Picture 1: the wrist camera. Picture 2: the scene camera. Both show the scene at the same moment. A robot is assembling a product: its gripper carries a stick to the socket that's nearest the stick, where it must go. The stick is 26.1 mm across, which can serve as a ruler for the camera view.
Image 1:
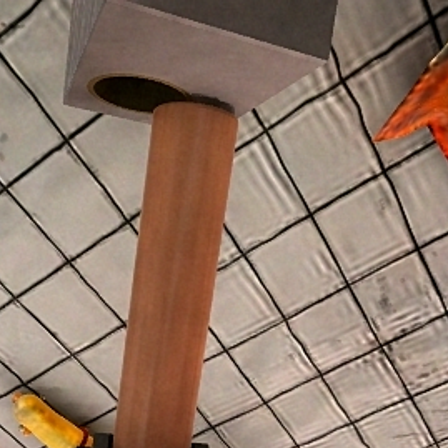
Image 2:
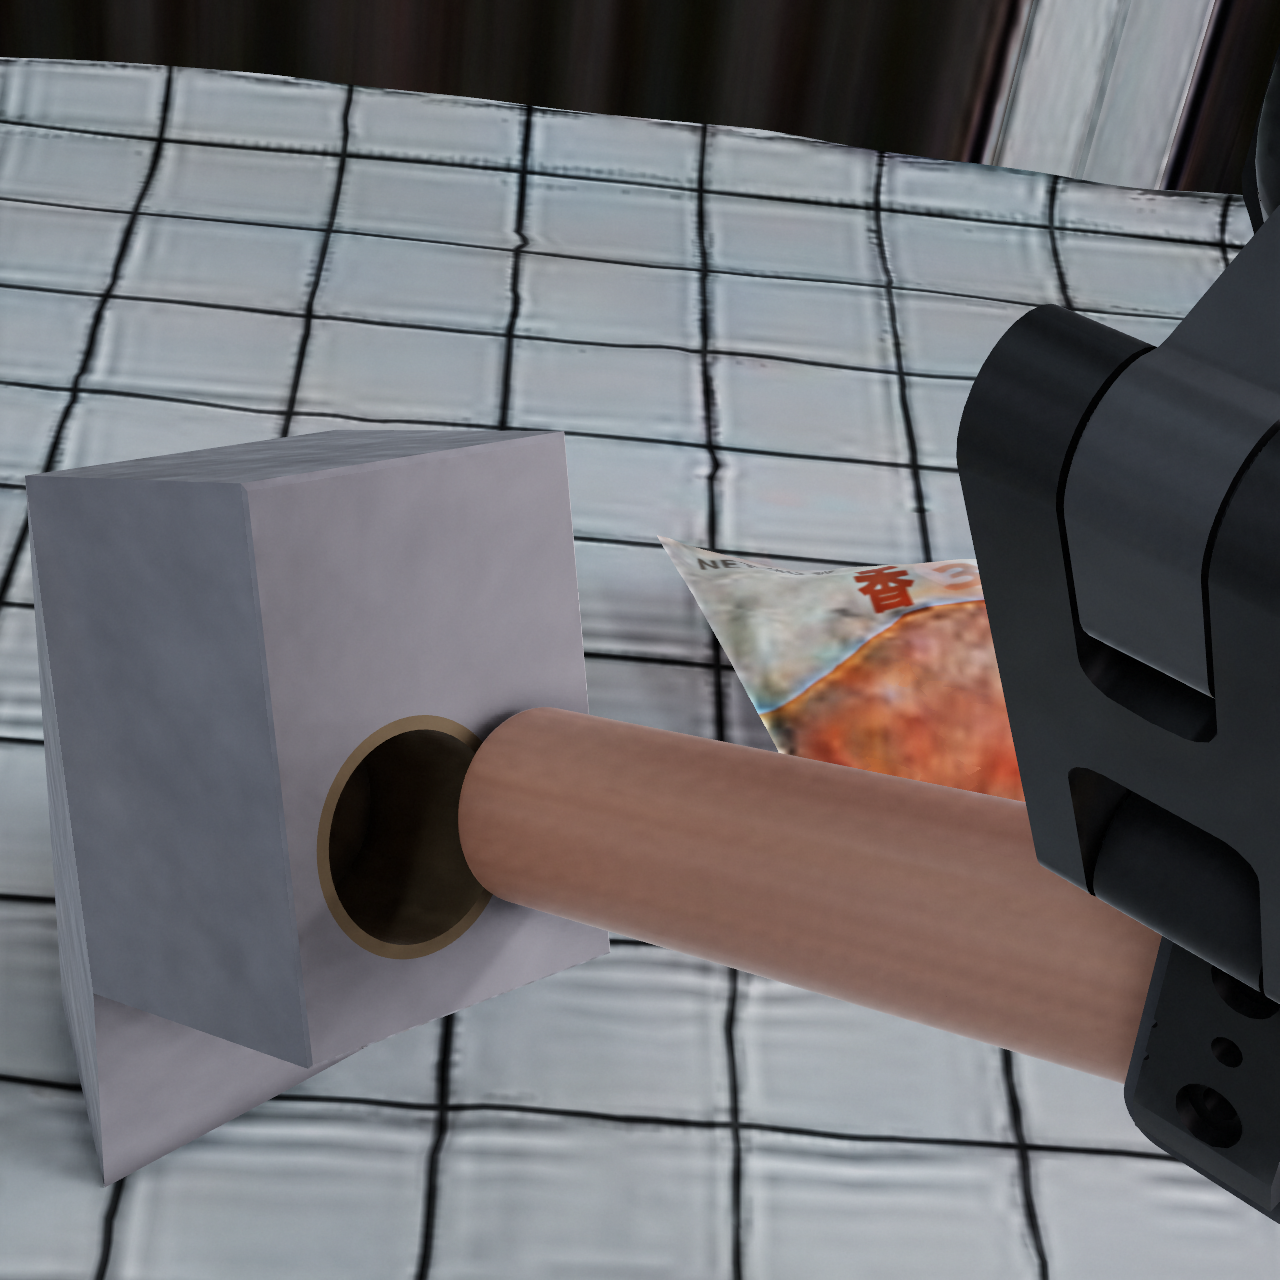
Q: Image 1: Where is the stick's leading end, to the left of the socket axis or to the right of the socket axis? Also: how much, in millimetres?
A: Right, 17.2 mm
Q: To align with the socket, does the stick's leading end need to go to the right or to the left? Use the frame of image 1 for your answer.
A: Left
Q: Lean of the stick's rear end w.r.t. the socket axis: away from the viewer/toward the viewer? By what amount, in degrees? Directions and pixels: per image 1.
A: Away, 2.7 degrees
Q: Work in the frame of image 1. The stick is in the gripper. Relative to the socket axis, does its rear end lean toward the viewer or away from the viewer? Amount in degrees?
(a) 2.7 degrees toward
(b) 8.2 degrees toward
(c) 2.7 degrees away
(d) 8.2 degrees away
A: c
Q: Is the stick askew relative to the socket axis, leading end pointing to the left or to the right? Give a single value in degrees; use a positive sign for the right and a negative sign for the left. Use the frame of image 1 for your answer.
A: 0.3
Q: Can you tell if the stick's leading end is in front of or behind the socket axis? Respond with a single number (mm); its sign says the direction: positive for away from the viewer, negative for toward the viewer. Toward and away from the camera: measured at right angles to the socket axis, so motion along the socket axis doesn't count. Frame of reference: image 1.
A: 4.4
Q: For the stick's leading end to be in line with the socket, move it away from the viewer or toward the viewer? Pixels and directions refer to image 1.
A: Toward
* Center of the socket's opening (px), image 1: (140, 96)
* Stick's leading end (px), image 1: (196, 114)
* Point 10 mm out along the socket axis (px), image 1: (136, 131)
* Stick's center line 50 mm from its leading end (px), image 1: (174, 279)
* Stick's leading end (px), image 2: (528, 803)
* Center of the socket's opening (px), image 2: (417, 837)
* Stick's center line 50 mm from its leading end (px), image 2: (816, 875)
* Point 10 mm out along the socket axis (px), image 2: (467, 848)
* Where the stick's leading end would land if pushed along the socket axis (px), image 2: (521, 802)
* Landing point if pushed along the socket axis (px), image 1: (197, 109)
